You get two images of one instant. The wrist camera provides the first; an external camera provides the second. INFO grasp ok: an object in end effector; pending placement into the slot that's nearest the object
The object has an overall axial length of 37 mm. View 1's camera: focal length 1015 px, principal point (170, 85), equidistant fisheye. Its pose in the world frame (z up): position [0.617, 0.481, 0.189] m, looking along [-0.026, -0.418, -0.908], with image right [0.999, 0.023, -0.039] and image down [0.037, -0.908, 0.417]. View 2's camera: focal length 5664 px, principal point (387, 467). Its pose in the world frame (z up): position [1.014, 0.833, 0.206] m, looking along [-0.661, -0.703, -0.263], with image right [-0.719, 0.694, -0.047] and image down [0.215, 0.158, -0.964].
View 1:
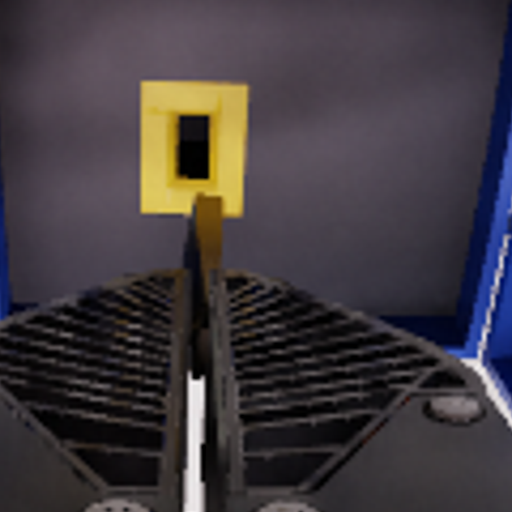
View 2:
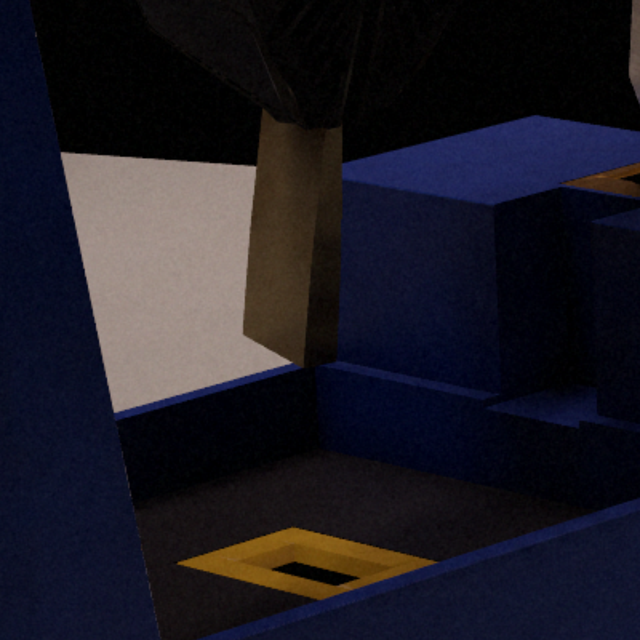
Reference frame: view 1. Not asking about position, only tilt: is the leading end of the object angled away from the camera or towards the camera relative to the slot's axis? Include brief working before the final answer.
If it were straight, the object would be seen about 33° from end-on
It's seen about 24° from end-on
Its back end leans 33 - 24 = 9° towards the camera, so its leading end points away from the camera
Final answer: away

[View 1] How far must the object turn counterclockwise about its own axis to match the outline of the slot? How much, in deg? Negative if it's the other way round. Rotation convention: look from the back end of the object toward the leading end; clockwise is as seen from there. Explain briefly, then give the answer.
Across its leading end, its midline runs from (188, 226) to (217, 231)
Matched to the slot, that would run from (188, 228) to (217, 229)
So it's rolled about 8° clockwise
Final answer: 8

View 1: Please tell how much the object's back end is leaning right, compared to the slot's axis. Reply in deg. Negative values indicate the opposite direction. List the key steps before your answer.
Leading end at (202, 229)
30 mm back along its center line: (202, 324)
If it were straight, that would be at (199, 356)
The difference has a component of 1.7 px right
At about 7.98 px/mm, that's 1.7 / 7.98 = 0.2 mm
Its back end leans asin(0.2 / 30) = 0° that way
Final answer: 0

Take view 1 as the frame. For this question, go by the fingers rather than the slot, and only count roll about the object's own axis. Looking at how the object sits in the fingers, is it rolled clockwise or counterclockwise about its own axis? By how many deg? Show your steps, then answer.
Across its leading end, its midline runs from (188, 226) to (217, 231)
Square in the fingers, that would run from (188, 228) to (217, 229)
So it's rolled about 9° clockwise
Final answer: clockwise, 9°

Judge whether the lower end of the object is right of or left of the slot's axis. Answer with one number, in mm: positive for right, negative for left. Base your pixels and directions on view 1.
2.0

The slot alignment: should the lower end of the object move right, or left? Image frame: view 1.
left
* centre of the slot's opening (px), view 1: (193, 151)
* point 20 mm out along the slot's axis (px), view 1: (190, 212)
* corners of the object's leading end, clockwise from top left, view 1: (195, 192), (224, 197), (210, 264), (182, 260)
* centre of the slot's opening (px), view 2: (314, 564)
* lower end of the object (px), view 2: (289, 348)
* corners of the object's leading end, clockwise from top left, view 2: (242, 334), (275, 328), (336, 362), (303, 369)
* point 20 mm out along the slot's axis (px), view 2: (305, 386)
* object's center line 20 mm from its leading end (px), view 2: (299, 172)
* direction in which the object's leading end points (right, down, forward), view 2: [-0.06, 0.92, 0.38]
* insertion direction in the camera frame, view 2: [0.05, 0.96, 0.26]
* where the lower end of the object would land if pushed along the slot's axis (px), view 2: (300, 568)
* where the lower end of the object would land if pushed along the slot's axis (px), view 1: (204, 152)

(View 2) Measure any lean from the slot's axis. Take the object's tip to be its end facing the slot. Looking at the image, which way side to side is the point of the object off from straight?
Left

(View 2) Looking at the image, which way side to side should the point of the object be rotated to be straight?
Right
